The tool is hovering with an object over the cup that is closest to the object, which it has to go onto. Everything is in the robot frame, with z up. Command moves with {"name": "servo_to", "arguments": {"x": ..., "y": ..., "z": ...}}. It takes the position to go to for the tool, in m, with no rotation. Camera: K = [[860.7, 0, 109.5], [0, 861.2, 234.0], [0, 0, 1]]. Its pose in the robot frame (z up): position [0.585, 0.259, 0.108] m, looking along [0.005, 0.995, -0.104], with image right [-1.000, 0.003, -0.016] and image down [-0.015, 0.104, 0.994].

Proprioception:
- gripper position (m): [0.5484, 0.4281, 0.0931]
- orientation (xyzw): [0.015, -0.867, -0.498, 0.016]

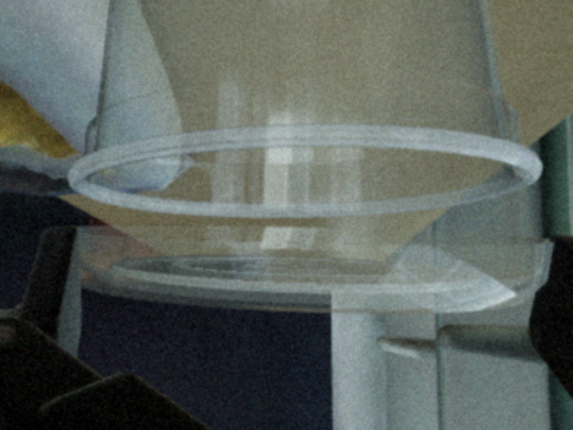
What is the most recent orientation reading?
[0.015, -0.867, -0.498, 0.016]
